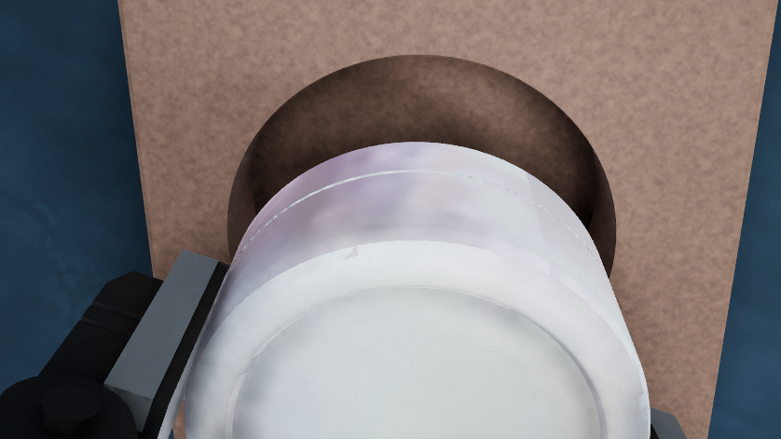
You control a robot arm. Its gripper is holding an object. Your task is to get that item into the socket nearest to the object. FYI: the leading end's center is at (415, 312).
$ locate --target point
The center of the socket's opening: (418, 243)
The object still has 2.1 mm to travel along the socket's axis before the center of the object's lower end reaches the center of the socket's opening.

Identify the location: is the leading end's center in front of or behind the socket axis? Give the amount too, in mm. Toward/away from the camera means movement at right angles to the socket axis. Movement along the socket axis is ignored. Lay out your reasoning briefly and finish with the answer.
Leading end at (415, 312), socket at (418, 243)
Gap along the axis ≈ 2.1 mm
Pushed straight in, it lands at (416, 305)
Its miss has a component of 62.6 px away from the viewer
Scale that way ≈ 5.56 px/mm
Offset = 62.6 / 5.56 = 11.3 mm
Answer: behind, 11.3 mm

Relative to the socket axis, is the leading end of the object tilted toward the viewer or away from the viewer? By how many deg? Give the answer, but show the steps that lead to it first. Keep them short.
Leading end at (415, 312)
20 mm back along its center line: (414, 392)
If it were straight, that would be at (411, 390)
The difference has a component of 1.8 px away from the viewer
At about 6.02 px/mm, that's 1.8 / 6.02 = 0.3 mm
Its rear end leans asin(0.3 / 20) = 1° that way, so its leading end points toward the viewer
Answer: toward, 1 degree

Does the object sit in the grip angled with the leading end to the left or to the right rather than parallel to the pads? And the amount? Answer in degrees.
0 degrees

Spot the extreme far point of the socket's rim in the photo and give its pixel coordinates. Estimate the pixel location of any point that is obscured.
(409, 402)

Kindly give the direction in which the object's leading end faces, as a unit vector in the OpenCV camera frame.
[0.05, -0.40, 0.92]
